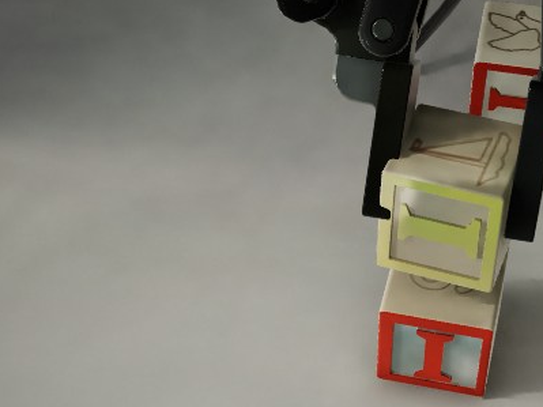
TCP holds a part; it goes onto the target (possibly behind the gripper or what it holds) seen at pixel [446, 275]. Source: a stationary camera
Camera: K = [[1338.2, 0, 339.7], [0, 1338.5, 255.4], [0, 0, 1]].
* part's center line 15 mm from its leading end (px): (454, 195)
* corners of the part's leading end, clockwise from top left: (409, 194), (519, 219), (491, 294), (374, 266)
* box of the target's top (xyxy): [378, 223, 510, 331]
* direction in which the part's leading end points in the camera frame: [-0.04, 0.76, 0.65]
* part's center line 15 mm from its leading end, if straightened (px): (452, 201)
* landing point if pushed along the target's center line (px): (445, 274)
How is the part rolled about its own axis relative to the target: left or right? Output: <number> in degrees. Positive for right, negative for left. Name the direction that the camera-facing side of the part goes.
-6
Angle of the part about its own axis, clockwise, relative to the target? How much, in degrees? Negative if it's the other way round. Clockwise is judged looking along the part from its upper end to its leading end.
6
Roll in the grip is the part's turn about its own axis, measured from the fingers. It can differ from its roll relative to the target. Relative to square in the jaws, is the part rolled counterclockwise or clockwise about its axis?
clockwise
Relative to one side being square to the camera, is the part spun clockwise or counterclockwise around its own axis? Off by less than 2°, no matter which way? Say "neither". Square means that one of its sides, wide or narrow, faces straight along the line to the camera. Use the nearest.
clockwise
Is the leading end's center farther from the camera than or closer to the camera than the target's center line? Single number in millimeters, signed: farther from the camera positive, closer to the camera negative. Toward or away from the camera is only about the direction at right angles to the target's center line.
0.3
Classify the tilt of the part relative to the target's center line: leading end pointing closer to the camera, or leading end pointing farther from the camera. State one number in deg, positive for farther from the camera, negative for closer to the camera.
-9
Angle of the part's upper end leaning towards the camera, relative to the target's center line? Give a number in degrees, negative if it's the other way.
-9
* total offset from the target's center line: 0.3 mm
